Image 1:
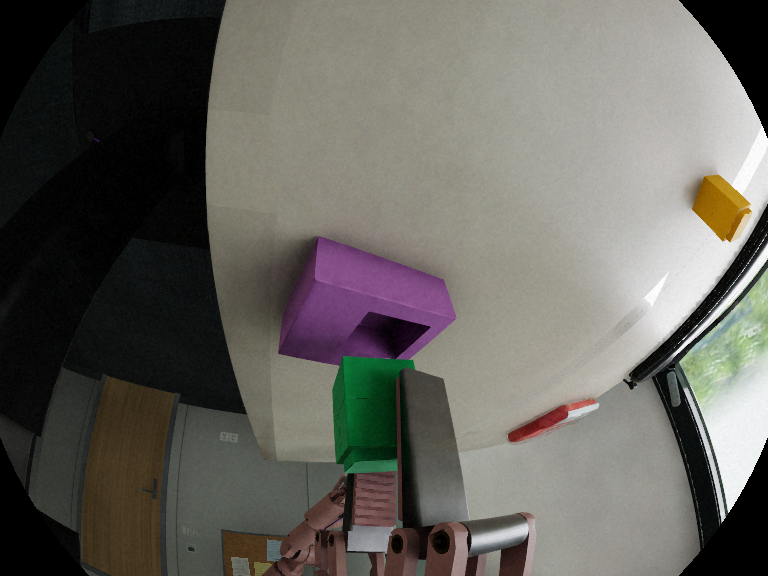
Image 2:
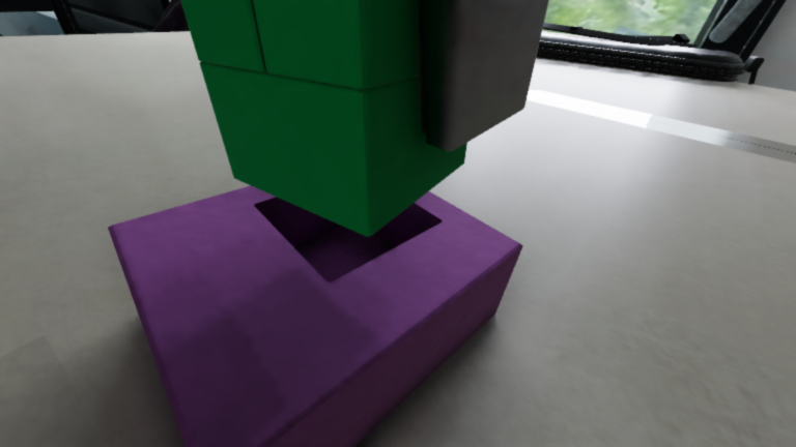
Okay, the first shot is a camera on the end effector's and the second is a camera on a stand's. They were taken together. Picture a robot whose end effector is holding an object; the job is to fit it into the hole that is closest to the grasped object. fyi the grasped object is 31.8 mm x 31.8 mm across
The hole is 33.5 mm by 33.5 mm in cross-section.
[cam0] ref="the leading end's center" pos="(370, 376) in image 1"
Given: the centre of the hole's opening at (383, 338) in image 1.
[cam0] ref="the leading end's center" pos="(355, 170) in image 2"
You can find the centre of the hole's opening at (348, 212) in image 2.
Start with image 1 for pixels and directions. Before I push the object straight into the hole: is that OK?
Not yet. Swing the object's back end 4 degrees away from the viewer, pivoting on its leading end. Twist it 13 degrees clockwise, as seen from its back end. Shift the object 8.4 mm to the right and 5.1 mm toward the viewer. Then guide it straight in.

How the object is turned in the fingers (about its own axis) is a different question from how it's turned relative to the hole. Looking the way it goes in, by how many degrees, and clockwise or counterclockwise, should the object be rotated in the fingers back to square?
It should be rotated 14° clockwise back to square.

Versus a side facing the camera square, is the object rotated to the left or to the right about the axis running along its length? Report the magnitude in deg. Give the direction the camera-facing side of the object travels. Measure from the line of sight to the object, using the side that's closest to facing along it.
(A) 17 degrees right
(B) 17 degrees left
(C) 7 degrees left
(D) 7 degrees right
A
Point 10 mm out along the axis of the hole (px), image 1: (386, 356)
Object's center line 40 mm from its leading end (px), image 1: (380, 459)
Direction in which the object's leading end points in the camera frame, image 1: [-0.13, -0.68, 0.72]
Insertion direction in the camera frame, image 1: [-0.11, -0.74, 0.67]
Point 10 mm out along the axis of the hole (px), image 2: (348, 177)
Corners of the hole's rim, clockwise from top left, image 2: (252, 204), (361, 169), (443, 221), (328, 283)
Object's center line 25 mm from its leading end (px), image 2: (346, 17)
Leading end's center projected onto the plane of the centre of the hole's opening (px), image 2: (355, 237)
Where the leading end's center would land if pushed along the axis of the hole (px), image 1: (367, 345)
